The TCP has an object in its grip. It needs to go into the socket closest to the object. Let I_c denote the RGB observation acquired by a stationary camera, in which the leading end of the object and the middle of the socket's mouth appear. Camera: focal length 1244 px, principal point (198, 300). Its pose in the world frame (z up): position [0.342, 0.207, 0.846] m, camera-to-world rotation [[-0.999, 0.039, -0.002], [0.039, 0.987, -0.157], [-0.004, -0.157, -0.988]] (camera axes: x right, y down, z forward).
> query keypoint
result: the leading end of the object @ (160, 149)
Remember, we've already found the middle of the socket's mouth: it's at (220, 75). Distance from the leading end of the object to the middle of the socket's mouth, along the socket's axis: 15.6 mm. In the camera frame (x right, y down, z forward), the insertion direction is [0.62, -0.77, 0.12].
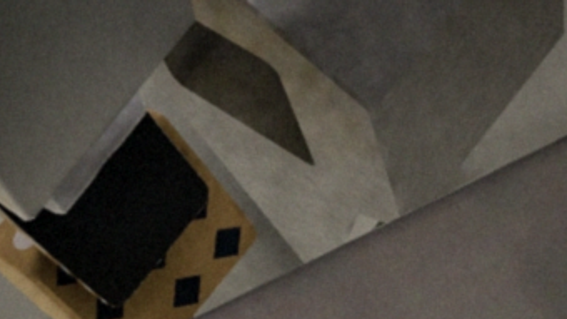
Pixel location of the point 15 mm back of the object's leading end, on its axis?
(96, 224)
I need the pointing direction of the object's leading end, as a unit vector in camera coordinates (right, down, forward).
[0.63, -0.76, 0.14]
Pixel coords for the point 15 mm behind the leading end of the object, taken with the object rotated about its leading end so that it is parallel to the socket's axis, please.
(97, 225)
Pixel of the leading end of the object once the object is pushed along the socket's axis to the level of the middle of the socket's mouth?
(224, 72)
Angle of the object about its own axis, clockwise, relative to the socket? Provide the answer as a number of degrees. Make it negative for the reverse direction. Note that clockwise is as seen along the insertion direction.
-22
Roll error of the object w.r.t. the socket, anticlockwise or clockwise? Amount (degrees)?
22° anticlockwise
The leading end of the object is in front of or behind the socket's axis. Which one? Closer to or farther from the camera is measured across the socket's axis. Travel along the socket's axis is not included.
in front
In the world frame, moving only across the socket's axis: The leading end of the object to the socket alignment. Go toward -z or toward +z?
-z
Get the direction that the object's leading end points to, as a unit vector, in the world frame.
[-0.66, -0.75, -0.02]
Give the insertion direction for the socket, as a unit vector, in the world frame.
[-0.65, -0.76, 0.00]
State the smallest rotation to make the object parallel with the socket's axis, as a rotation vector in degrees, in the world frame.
[-1, 1, 0]
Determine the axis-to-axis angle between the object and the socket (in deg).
1
